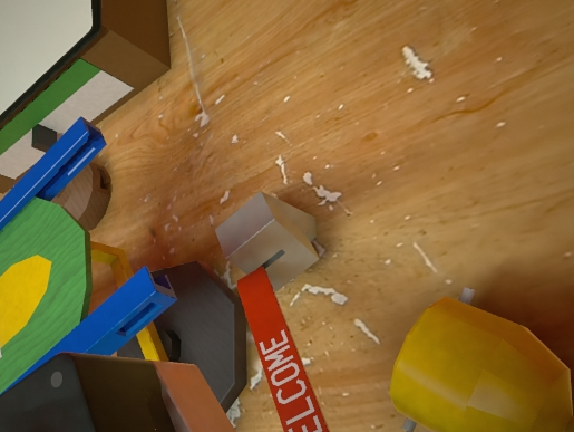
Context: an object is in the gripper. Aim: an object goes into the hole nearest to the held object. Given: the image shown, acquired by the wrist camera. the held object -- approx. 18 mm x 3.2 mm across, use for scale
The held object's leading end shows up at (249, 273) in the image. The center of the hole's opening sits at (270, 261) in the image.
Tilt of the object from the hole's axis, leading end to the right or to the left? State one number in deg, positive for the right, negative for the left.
1.3

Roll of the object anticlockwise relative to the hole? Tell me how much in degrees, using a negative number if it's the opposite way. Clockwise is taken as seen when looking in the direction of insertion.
-9.4

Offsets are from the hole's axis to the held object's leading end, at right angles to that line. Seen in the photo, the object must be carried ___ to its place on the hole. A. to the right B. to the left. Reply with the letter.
A

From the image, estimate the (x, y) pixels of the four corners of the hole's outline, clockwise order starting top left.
(255, 269), (281, 249), (285, 252), (259, 273)

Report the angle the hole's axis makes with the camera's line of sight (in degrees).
45.5

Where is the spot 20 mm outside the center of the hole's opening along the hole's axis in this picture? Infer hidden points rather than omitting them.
(281, 286)

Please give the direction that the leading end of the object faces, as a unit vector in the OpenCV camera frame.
[-0.22, -0.66, 0.72]

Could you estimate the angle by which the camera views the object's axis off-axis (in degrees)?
46.1

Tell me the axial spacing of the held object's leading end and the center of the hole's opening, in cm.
0.31

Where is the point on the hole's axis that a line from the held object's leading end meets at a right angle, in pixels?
(272, 265)

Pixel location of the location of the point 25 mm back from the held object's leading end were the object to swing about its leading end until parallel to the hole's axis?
(262, 306)

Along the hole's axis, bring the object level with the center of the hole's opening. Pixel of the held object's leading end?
(248, 270)
